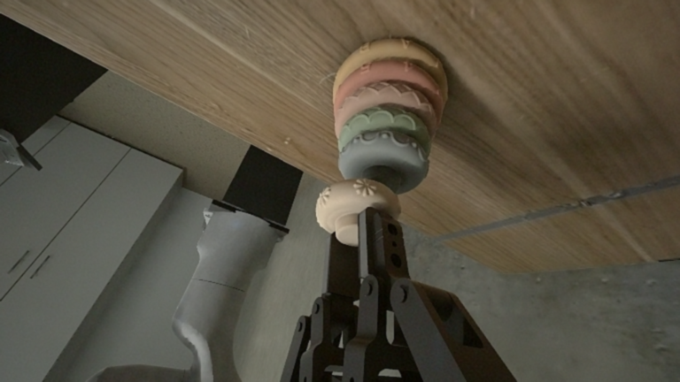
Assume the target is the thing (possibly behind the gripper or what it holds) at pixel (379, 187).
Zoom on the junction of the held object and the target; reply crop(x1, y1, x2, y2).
crop(300, 130, 440, 270)
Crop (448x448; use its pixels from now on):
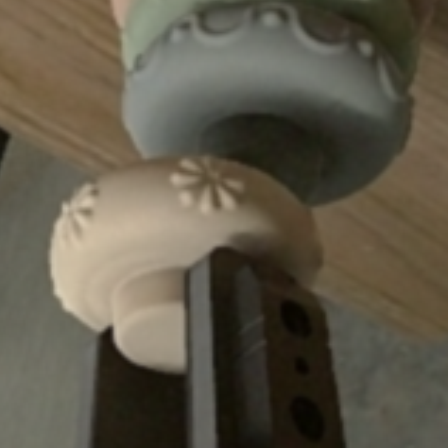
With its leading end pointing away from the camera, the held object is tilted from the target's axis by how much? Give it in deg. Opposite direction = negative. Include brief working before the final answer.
Leading end at (183,226)
20 mm back along its center line: (183,312)
If it were straight, that would be at (167,316)
The difference has a component of 4.9 px closer to the camera
At about 2.14 px/mm, that's 4.9 / 2.14 = 2.3 mm
Its tail end leans asin(2.3 / 20) = 7° that way, so its leading end points farther from the camera
So: 7
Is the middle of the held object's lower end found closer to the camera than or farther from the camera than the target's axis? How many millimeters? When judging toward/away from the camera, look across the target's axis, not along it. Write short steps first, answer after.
Leading end at (183,226), target at (254,185)
Gap along the axis ≈ 12.1 mm
Pushed straight on, it lands at (191,177)
Its miss has a component of 1.5 px farther from the camera
Scale that way ≈ 2.64 px/mm
Offset = 1.5 / 2.64 = 0.6 mm
So: 0.6 mm farther
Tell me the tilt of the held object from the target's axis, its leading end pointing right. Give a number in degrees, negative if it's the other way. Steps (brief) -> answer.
Leading end at (183,226)
20 mm back along its center line: (183,312)
If it were straight, that would be at (167,316)
The difference has a component of 15.9 px right
At about 5.33 px/mm, that's 15.9 / 5.33 = 3.0 mm
Its tail end leans asin(3.0 / 20) = 9° that way, so its leading end points left
So: -9
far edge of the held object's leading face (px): (179,288)
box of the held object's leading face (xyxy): [68, 149, 300, 287]
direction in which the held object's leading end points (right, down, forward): [0.04, -0.78, 0.62]
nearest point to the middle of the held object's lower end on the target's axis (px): (248,235)
